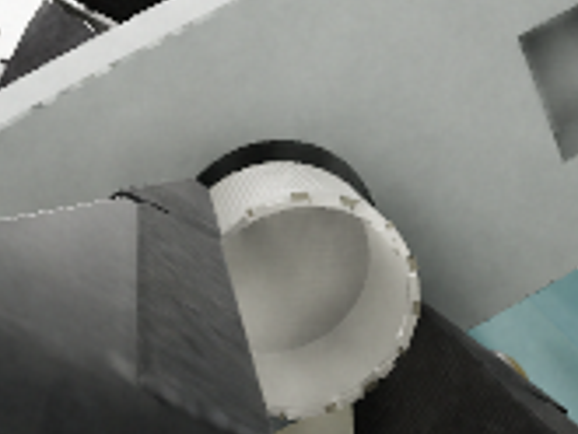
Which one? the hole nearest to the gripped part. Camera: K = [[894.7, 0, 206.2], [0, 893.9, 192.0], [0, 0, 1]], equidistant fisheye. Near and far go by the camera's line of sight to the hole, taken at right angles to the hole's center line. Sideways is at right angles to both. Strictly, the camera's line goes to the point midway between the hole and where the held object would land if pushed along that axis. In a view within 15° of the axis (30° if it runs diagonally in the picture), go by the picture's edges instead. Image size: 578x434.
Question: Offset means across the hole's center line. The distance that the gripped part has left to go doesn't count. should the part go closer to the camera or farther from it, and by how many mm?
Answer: closer to the camera, 1.0 mm

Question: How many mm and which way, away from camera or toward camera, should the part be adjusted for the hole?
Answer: 1.0 mm toward the camera.

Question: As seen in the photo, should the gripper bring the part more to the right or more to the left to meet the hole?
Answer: It should bring it more to the right.

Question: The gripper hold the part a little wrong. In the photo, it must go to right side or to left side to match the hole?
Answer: Right side

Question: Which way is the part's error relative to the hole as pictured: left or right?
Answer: Left
